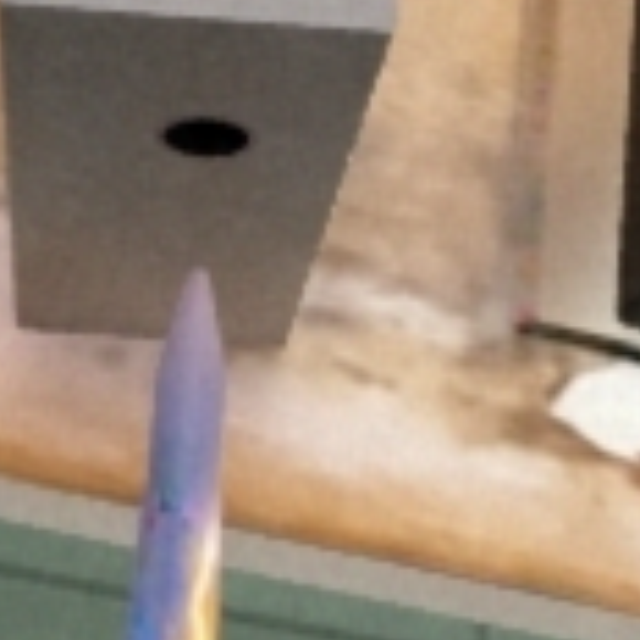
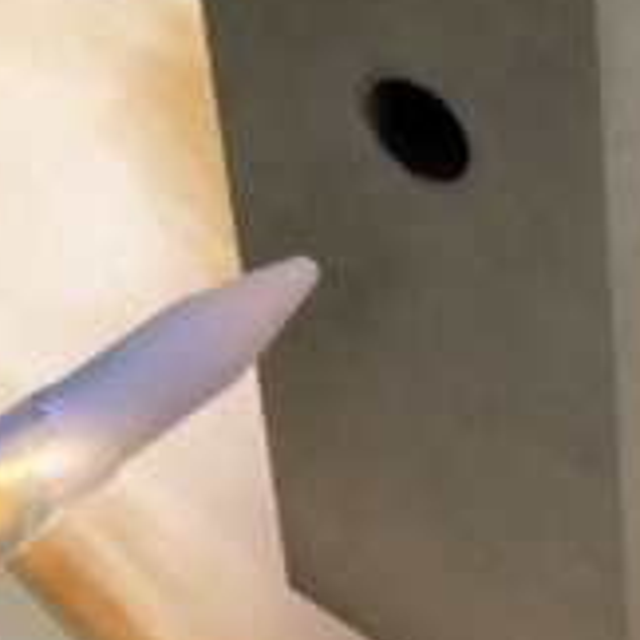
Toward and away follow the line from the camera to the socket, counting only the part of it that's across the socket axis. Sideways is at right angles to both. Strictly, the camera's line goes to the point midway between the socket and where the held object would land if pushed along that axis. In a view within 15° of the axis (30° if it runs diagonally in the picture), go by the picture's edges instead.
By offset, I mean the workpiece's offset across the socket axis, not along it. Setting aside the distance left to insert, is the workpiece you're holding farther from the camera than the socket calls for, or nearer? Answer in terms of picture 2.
Farther

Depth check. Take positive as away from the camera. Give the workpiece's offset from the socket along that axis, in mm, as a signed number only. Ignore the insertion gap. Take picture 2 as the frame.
+3

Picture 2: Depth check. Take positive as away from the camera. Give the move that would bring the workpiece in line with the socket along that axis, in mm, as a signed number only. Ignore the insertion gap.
-3

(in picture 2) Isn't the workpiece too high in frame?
No

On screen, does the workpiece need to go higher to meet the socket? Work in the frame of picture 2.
Yes
